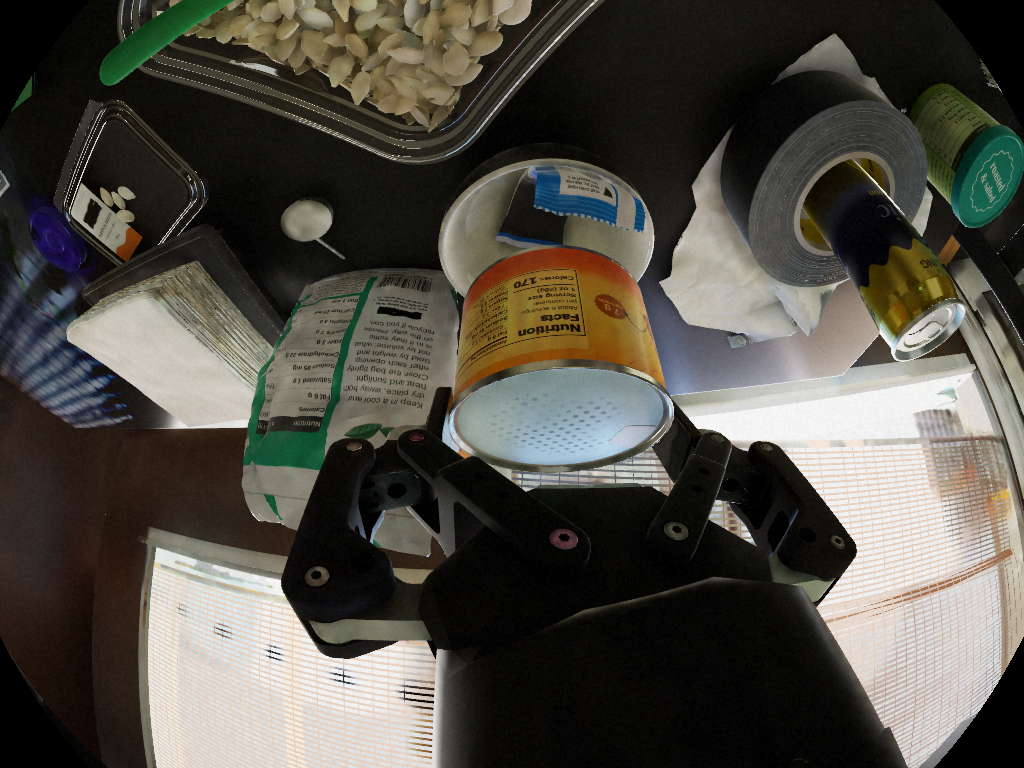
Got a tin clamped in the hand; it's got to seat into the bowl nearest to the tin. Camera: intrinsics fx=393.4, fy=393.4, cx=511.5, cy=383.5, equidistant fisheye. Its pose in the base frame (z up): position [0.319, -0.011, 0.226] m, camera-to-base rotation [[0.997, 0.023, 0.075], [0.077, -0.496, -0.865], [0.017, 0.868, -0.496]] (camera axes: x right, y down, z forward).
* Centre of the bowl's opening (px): (548, 256)
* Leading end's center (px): (553, 317)
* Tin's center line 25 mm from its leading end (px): (556, 360)
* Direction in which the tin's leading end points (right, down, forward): [0.01, -0.84, 0.55]
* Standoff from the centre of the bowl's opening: 42.6 mm
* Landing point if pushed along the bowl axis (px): (546, 256)
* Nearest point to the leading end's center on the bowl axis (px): (554, 317)

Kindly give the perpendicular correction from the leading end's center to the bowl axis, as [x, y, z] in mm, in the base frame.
[0.6, 0.2, 0.0]

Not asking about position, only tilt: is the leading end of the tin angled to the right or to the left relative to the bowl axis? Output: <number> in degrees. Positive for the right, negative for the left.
1

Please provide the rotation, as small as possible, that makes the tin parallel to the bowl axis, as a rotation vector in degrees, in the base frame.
[4, 2, 0]

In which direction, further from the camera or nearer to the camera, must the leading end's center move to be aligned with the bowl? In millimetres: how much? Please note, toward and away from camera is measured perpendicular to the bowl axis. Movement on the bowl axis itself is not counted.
0.1 mm nearer

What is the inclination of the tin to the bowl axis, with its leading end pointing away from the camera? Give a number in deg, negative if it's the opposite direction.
4

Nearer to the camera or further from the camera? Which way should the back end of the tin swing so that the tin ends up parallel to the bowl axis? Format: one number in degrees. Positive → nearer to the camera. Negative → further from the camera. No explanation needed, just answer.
-4

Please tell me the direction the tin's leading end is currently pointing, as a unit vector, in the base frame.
[0.03, -0.06, -1.00]

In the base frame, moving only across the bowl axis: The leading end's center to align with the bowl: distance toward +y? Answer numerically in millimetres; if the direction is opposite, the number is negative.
0.2
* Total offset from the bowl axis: 0.6 mm
